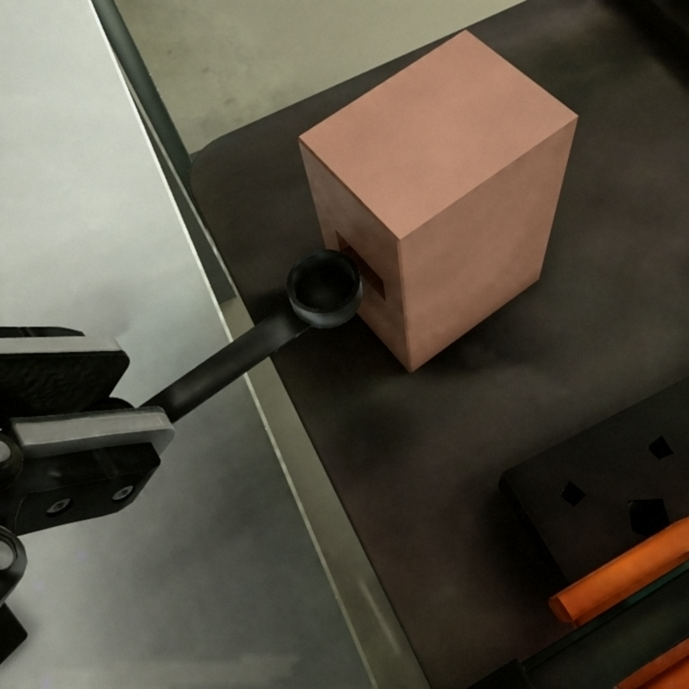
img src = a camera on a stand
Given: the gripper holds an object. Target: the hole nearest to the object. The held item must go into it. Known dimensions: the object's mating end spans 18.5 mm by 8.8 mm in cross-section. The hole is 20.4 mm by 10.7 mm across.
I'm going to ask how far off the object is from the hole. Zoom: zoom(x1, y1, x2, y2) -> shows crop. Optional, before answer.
zoom(140, 120, 500, 480)
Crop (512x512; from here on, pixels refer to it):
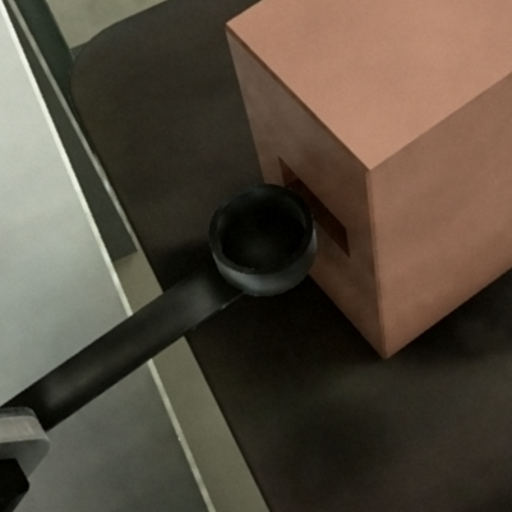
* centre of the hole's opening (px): (314, 206)
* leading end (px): (305, 210)
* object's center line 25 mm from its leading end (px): (193, 289)
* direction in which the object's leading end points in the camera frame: [0.79, -0.58, 0.17]
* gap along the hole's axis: 1.3 mm
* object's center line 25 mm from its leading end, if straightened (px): (192, 288)
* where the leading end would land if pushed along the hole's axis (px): (310, 206)
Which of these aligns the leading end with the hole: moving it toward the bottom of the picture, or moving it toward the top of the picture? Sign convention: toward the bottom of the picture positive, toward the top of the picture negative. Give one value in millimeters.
0.4
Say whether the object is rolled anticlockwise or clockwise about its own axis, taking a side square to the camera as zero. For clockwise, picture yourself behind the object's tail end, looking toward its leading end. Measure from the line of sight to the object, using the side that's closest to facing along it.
anticlockwise
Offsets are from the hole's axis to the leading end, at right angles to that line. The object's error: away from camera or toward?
Away from the camera.
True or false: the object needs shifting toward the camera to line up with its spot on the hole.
True
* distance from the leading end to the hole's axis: 1.8 mm
